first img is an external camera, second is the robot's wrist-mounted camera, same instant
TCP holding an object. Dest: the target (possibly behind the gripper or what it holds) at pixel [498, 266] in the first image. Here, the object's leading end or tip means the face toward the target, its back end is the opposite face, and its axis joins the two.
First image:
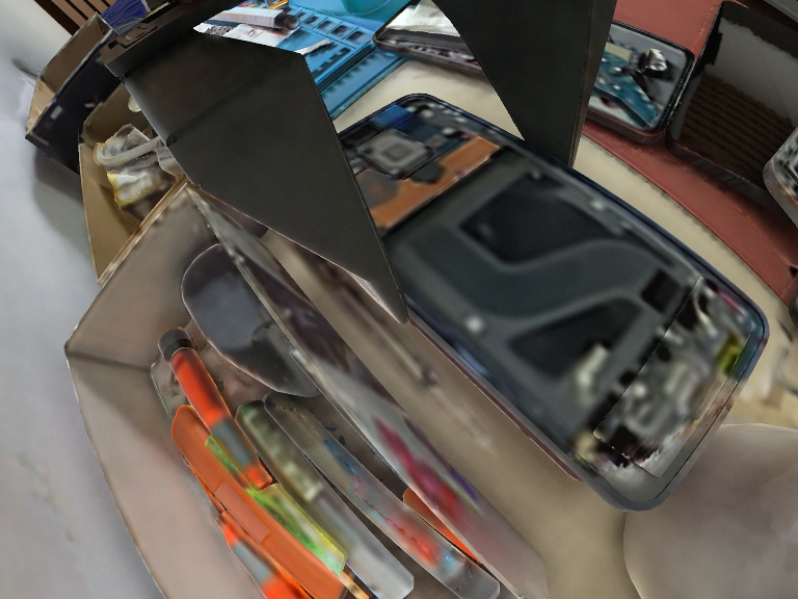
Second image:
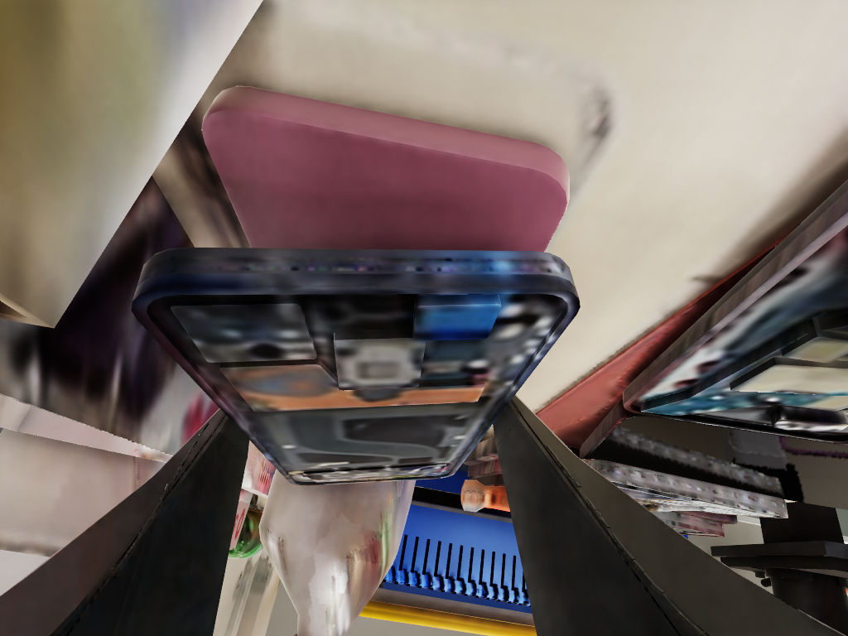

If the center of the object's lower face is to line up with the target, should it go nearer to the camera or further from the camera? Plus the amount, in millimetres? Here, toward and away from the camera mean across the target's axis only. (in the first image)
Further, 3.8 mm

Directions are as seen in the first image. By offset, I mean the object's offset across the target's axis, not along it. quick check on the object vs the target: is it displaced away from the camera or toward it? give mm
toward the camera, 3.8 mm

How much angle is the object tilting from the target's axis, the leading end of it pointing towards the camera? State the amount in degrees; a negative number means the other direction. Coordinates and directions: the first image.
+12

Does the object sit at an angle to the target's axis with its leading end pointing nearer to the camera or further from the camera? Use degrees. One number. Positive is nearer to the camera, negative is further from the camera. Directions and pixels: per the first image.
+12
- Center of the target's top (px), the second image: (387, 338)
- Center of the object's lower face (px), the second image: (372, 409)
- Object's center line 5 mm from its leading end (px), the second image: (373, 425)
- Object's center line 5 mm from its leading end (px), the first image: (507, 237)
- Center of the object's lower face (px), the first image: (506, 247)
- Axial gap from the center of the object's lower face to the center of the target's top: 22.9 mm

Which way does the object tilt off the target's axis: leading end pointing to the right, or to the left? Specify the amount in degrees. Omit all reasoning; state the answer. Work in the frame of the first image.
Left, 8 degrees

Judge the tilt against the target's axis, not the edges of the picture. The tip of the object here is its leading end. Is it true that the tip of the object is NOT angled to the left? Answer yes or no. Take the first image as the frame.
no
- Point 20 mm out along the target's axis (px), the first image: (494, 241)
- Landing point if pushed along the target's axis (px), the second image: (387, 345)
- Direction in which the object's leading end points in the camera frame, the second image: [-0.08, -0.86, 0.50]
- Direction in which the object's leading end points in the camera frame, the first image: [0.15, 0.50, 0.85]
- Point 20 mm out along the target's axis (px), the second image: (374, 396)
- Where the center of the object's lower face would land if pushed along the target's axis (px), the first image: (509, 274)
